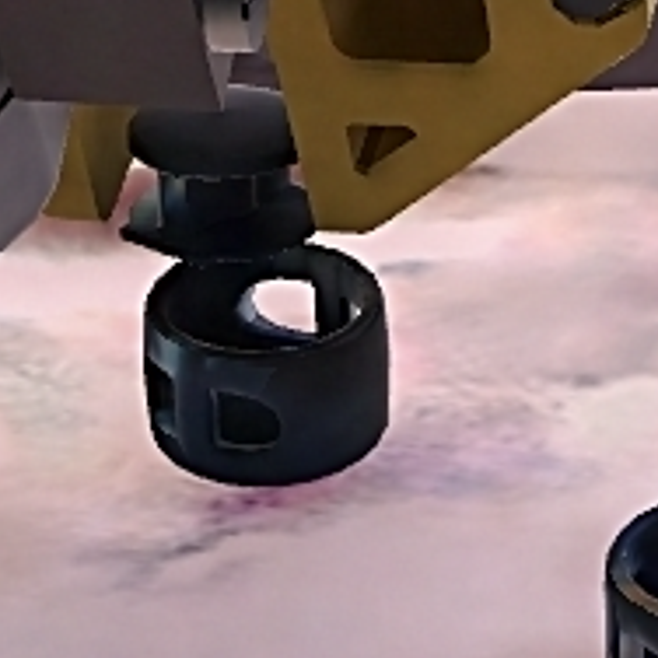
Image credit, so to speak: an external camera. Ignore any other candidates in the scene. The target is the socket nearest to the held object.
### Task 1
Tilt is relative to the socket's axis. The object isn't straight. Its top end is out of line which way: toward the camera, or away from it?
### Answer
away
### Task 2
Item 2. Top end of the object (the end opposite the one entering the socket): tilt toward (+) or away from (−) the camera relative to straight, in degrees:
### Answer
-7°
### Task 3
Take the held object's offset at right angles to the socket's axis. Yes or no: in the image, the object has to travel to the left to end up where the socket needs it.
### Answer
No
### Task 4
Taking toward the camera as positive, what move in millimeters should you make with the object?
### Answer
7.4 mm
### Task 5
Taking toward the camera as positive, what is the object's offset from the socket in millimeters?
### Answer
-7.4 mm
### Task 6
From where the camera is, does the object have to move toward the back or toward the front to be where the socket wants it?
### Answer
front
